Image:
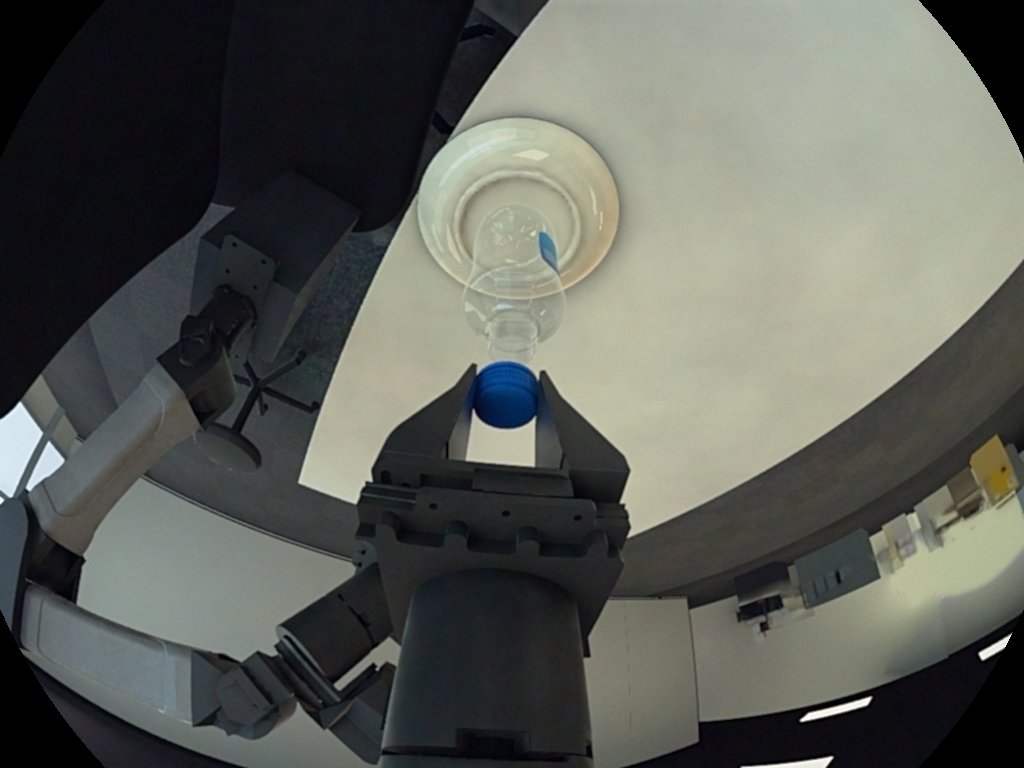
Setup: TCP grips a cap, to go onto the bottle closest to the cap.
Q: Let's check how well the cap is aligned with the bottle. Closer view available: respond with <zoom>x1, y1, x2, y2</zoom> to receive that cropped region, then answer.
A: <zoom>440, 300, 570, 430</zoom>
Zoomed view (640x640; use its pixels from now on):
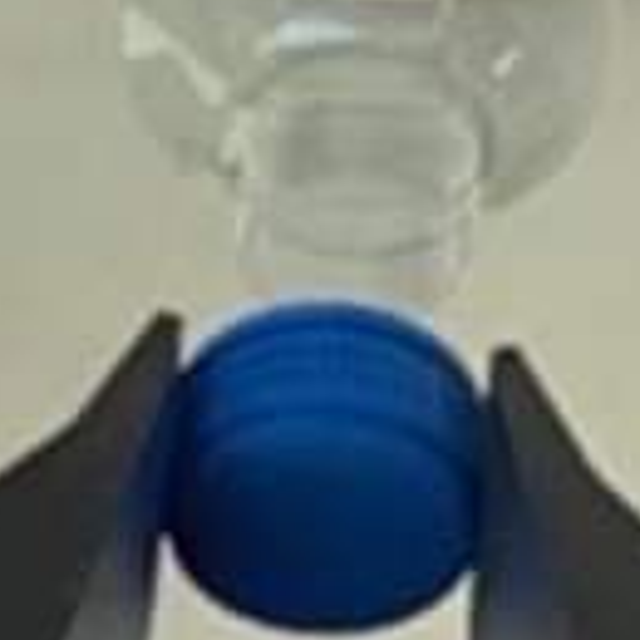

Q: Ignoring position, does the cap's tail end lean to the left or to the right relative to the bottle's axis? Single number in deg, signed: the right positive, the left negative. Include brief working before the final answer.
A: Leading end at [327, 420]
10 mm back along its center line: [324, 491]
If it were straight, that would be at [324, 496]
The difference has a component of 0.0 px to the left
At about 10.26 px/mm, that's 0.0 / 10.26 = 0.0 mm
Its tail end leans asin(0.0 / 10) = 0° that way
=> 0

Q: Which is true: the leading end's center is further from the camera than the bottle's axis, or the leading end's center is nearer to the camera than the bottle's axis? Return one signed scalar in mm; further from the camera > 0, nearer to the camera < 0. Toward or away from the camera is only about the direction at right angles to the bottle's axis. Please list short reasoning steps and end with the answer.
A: Leading end at [327, 420], bottle at [355, 254]
Gap along the axis ≈ 23.0 mm
Pushed straight on, it lands at [334, 264]
Its miss has a component of 10.9 px further from the camera
Scale that way ≈ 6.67 px/mm
Offset = 10.9 / 6.67 = 1.6 mm
=> +1.6

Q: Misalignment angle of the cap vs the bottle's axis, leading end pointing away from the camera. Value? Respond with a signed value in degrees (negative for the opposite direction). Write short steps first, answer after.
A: Leading end at [327, 420]
10 mm back along its center line: [324, 491]
If it were straight, that would be at [324, 496]
The difference has a component of 5.0 px nearer to the camera
At about 6.55 px/mm, that's 5.0 / 6.55 = 0.8 mm
Its tail end leans asin(0.8 / 10) = 5° that way, so its leading end points further from the camera
=> +5

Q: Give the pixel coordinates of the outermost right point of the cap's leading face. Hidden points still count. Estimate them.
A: [485, 426]

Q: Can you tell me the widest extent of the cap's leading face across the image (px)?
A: 316

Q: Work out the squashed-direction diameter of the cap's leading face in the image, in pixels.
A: 229

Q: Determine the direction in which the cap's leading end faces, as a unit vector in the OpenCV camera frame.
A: [0.02, -0.69, 0.73]
